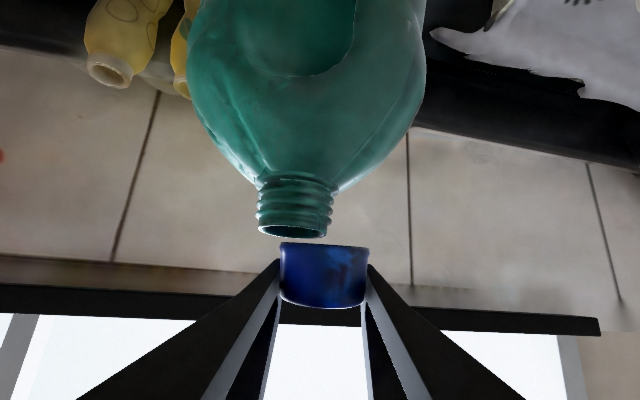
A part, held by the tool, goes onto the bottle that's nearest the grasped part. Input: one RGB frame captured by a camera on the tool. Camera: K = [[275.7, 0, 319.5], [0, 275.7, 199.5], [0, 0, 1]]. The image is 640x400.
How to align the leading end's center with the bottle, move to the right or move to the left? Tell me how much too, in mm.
left, 13.0 mm
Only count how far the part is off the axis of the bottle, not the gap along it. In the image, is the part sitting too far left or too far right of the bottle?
Right
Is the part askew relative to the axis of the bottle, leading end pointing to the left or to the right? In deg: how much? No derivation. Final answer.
left, 1 deg
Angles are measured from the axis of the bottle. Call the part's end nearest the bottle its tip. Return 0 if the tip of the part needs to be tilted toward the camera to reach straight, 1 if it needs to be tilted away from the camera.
1
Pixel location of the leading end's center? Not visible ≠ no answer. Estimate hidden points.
(324, 244)
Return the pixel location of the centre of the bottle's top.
(292, 232)
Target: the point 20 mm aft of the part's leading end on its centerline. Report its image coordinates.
(321, 298)
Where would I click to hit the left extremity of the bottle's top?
(257, 230)
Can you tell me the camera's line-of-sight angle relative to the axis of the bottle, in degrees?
80 deg
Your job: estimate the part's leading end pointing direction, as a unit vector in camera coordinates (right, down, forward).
[0.07, -0.99, 0.14]
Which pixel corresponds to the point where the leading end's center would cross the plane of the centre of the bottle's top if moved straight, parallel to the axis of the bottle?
(325, 234)
